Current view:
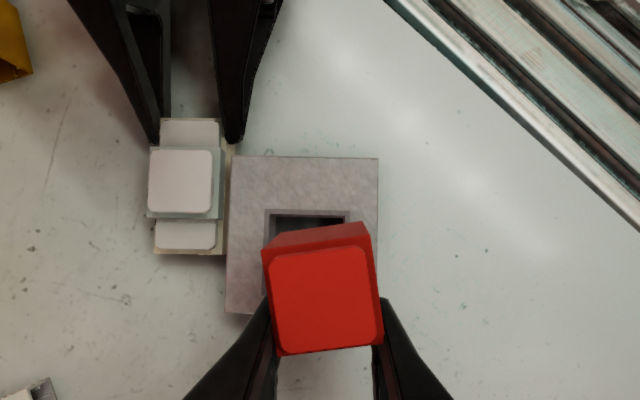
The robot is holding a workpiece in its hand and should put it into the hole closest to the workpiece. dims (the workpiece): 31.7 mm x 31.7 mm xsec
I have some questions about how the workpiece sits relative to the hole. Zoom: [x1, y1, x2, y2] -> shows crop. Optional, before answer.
[200, 120, 440, 360]
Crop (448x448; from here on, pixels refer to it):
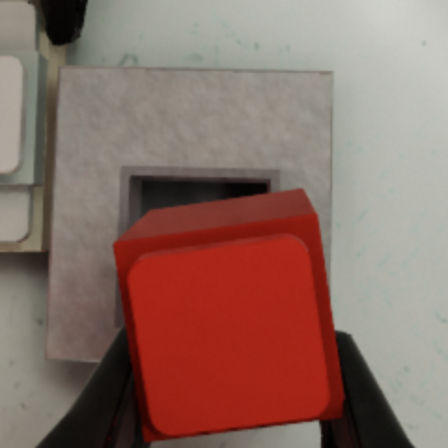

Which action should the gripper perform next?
Tilt the workpiece's back end 8.2 degrees up in the image, pivoting on its leading end. Twist it 9.8 degrees clockwise, as seen from its back end. Shift the workpiece 9.1 mm left and 4.9 mm up in the image. Then slide it straight in.

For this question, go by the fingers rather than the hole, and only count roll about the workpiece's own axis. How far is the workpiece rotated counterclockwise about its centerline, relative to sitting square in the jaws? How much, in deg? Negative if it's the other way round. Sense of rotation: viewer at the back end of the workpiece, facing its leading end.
10.2
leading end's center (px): (237, 275)
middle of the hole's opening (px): (198, 248)
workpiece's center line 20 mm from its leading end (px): (233, 300)
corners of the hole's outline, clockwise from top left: (129, 175), (270, 178), (267, 322), (124, 318)
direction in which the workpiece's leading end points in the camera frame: [0.05, -0.05, 1.00]

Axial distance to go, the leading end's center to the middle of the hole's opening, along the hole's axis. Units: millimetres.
Unclear when looking along the axis: about 13 to 31 mm. A side view would settle it.
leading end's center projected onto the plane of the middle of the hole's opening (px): (238, 269)
